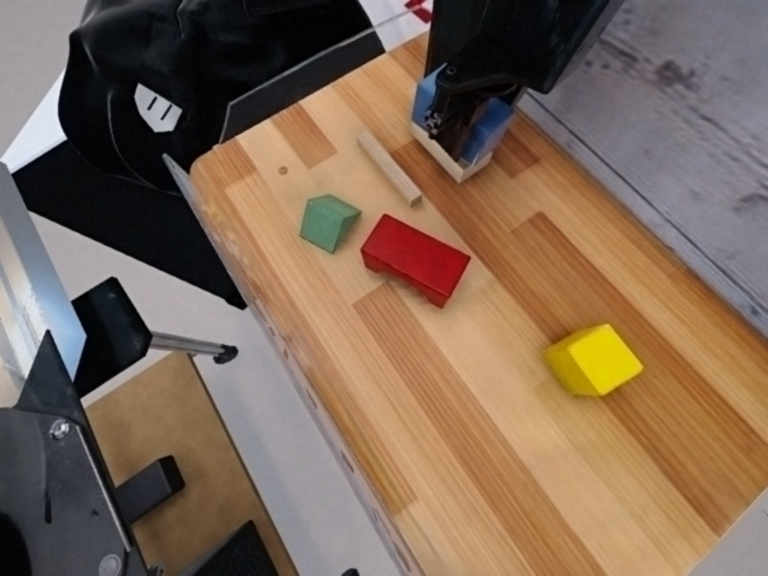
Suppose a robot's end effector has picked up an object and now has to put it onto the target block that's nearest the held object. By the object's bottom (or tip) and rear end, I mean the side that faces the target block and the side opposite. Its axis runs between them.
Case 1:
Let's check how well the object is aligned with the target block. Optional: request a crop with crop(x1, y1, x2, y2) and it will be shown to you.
crop(370, 100, 530, 260)
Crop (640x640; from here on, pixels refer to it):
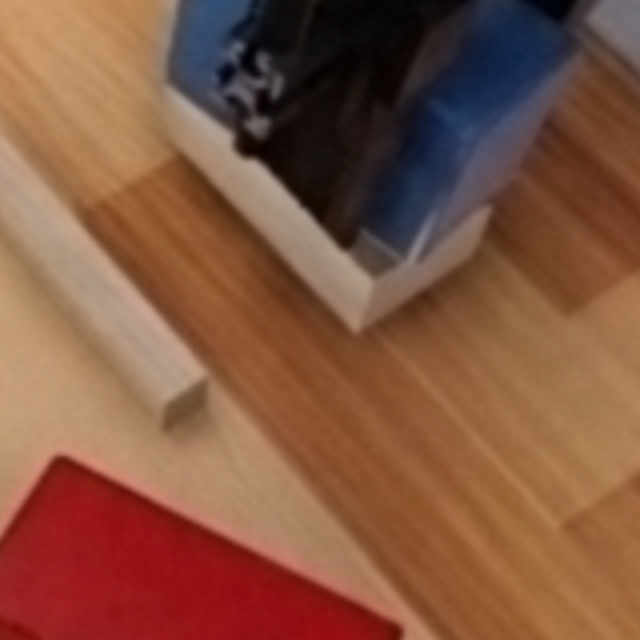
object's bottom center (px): (334,131)
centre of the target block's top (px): (326,132)
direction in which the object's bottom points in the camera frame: [-0.03, 0.35, 0.94]
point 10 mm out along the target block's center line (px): (336,88)
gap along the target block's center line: 3.2 mm
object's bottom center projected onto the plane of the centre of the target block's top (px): (331,144)

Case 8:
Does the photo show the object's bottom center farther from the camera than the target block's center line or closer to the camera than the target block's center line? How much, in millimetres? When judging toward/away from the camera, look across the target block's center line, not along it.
2.5 mm closer

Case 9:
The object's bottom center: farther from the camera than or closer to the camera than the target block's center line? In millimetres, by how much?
2.5 mm closer

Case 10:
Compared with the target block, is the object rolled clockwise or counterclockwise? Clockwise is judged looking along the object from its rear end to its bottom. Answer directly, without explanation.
counterclockwise

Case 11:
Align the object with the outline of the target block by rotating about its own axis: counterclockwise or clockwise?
clockwise

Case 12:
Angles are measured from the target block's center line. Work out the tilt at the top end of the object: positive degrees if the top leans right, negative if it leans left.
+3°

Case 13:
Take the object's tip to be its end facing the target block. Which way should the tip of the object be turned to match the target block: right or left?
Right

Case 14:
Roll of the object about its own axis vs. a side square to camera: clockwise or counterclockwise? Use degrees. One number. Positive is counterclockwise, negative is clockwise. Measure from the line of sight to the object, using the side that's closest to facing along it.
-28

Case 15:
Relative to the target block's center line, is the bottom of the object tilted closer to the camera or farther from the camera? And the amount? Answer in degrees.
5 deg closer

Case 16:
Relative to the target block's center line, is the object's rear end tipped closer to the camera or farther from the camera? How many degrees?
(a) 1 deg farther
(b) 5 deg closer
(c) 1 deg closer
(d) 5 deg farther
d
